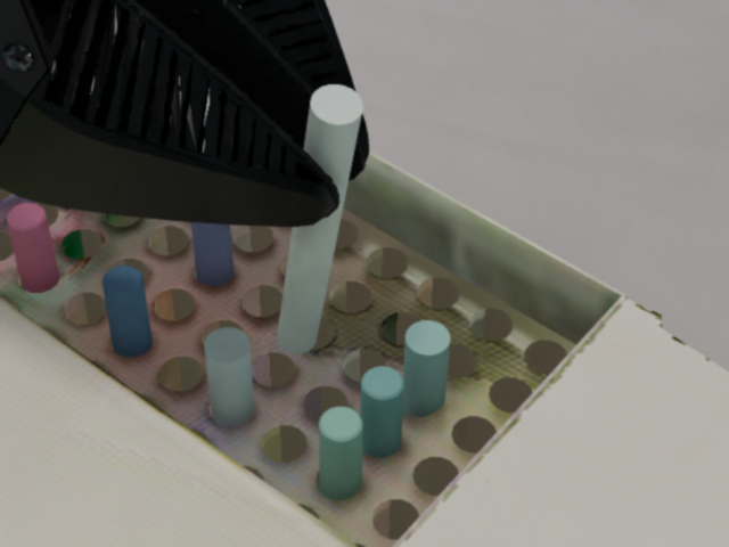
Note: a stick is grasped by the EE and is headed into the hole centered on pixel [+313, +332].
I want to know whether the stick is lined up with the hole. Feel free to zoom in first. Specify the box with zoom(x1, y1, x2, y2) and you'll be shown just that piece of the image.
zoom(200, 210, 440, 450)
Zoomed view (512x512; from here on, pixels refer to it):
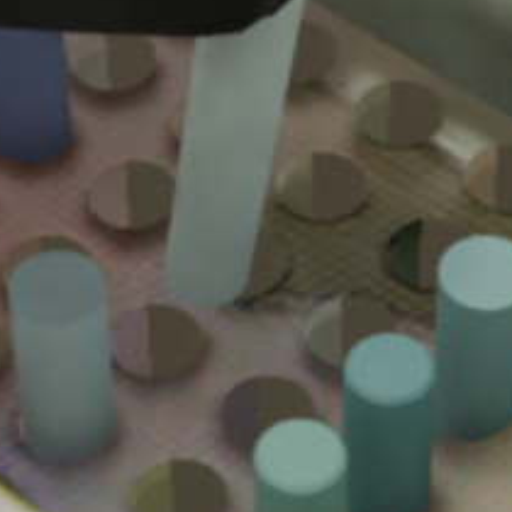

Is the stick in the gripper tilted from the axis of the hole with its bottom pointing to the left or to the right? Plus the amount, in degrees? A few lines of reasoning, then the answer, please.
Bottom at (205, 274)
30 mm back along its center line: (238, 87)
If it were straight, that would be at (198, 52)
The difference has a component of 38.7 px to the right
At about 11.71 px/mm, that's 38.7 / 11.71 = 3.3 mm
Its top leans asin(3.3 / 30) = 6° that way, so its bottom points to the left
Final answer: 6° left

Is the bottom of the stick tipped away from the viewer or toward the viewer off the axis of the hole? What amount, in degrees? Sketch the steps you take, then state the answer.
Bottom at (205, 274)
30 mm back along its center line: (238, 87)
If it were straight, that would be at (198, 52)
The difference has a component of 32.6 px toward the viewer
At about 8.5 px/mm, that's 32.6 / 8.5 = 3.8 mm
Its top leans asin(3.8 / 30) = 7° that way, so its bottom points away from the viewer
Final answer: 7° away

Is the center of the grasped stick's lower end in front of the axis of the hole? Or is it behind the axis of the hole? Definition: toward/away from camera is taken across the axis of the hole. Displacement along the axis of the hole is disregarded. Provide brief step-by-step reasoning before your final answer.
Bottom at (205, 274), hole at (240, 261)
Gap along the axis ≈ 7.0 mm
Pushed straight in, it lands at (207, 321)
Its miss has a component of 58.6 px toward the viewer
Scale that way ≈ 8.13 px/mm
Offset = 58.6 / 8.13 = 7.2 mm
Final answer: in front

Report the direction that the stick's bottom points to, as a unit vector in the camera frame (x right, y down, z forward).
[-0.13, 0.57, 0.81]

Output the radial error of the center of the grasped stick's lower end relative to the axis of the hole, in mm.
7.9
